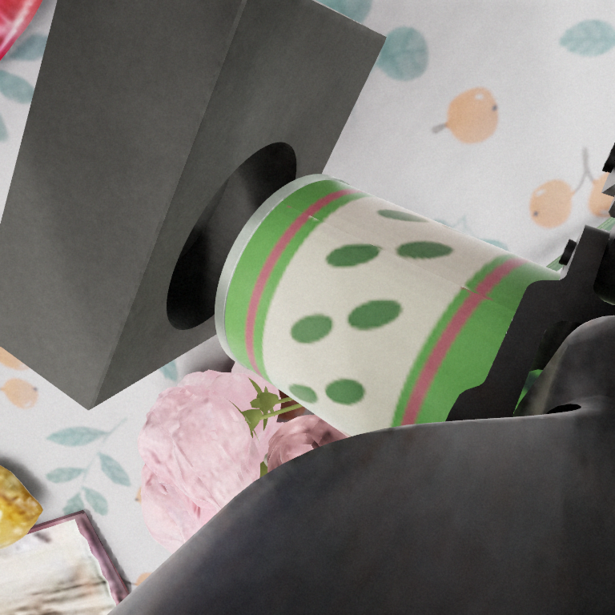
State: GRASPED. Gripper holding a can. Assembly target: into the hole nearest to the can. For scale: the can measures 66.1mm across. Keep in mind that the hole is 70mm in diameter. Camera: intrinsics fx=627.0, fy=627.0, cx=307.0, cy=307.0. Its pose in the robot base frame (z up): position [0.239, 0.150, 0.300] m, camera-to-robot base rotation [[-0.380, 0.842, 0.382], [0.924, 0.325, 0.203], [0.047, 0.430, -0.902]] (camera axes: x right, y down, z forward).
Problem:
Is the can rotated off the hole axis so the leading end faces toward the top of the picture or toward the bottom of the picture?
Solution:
down
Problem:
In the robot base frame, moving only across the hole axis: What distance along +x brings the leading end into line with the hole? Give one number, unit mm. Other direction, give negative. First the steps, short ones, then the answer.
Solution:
Move toward the bottom of the picture ≈ 0.2 mm, along [0.93, -0.21, 0.31]
Move to the far side ≈ 1.8 mm, along [0.37, 0.39, -0.84]
x: 0.2 × 0.93 + 1.8 × 0.37 = 0.9 mm
Final answer: 0.9
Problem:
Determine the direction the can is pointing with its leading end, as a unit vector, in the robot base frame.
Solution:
[0.12, -0.71, -0.69]
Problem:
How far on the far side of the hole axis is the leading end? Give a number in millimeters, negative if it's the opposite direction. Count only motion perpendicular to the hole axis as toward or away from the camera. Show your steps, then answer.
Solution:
Leading end at [293, 274], hole at [236, 239]
Gap along the axis ≈ 23.0 mm
Pushed straight in, it lands at [235, 238]
Its miss has a component of 1.8 px to the near side
Scale that way ≈ 1.04 px/mm
Offset = 1.8 / 1.04 = 1.7 mm
Final answer: -1.7
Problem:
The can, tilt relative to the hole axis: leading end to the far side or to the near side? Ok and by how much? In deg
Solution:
far side, 21°
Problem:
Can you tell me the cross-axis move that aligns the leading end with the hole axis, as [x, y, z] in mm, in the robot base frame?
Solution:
[0.9, 0.6, -1.4]
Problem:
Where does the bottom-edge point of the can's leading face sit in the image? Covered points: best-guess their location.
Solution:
[242, 364]
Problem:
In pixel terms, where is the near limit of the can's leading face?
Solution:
[234, 240]
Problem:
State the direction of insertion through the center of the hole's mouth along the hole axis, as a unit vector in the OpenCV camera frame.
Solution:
[-0.83, -0.53, 0.19]
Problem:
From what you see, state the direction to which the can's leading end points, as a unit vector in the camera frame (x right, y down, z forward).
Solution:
[-0.74, -0.42, 0.52]
